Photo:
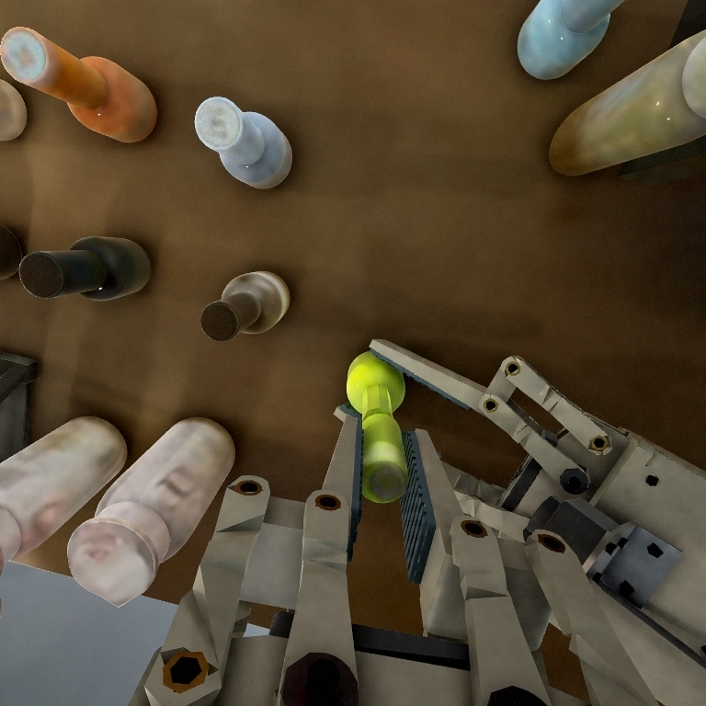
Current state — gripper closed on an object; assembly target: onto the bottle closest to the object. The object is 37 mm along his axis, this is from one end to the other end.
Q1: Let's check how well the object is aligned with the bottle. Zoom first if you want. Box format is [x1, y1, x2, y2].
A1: [300, 400, 430, 530]
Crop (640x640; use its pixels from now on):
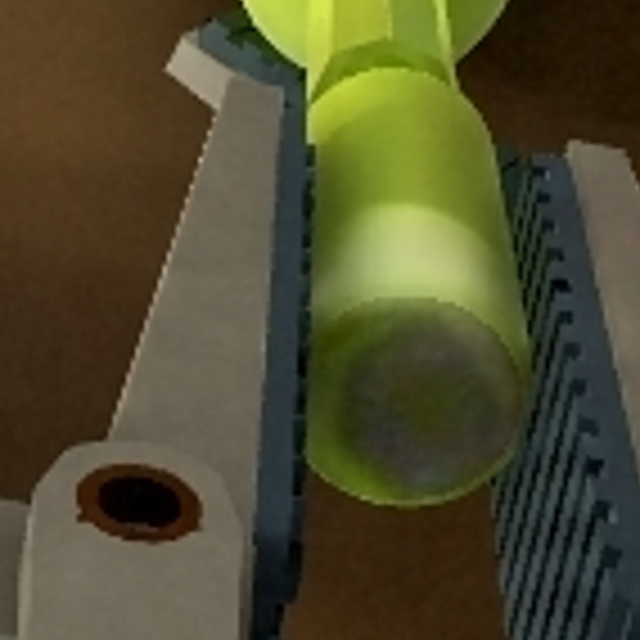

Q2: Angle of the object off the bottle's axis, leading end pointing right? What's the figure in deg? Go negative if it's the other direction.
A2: 0

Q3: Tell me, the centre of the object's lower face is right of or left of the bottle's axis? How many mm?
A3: right, 0.5 mm

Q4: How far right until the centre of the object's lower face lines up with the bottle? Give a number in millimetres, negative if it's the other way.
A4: -0.5

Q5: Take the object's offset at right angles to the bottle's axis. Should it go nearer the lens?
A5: Yes

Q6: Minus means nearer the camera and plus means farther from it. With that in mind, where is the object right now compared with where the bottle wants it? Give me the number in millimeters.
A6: +3.1 mm
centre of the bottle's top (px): (383,110)
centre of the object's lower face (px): (392,158)
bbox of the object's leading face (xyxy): [291, 64, 493, 249]
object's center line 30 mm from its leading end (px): (404,346)
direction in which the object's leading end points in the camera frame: [0.03, -0.26, 0.96]
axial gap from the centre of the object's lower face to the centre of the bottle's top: 2.9 mm
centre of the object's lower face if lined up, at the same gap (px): (384,124)
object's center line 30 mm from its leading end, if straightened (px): (401,340)
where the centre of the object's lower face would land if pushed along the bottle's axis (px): (391,143)
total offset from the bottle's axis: 3.1 mm
